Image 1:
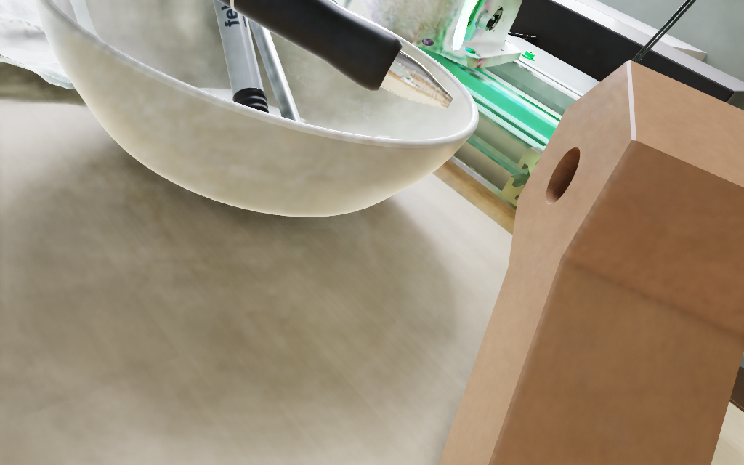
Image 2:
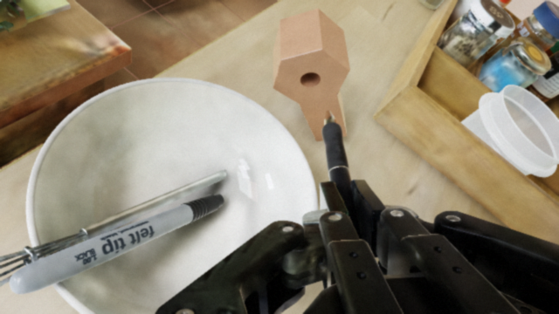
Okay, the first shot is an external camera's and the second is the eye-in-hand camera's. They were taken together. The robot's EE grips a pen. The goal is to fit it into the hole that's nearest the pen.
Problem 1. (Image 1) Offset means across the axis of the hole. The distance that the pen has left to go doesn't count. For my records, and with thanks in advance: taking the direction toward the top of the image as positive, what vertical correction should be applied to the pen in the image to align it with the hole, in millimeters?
-4.5 mm
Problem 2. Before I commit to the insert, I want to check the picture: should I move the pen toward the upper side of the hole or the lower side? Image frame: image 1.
Move it toward the lower side in the picture.
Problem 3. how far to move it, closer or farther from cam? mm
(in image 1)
farther, 8.9 mm
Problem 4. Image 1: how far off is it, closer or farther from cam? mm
closer, 8.9 mm
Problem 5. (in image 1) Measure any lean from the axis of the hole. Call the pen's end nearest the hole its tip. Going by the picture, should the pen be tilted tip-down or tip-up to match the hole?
tip-up
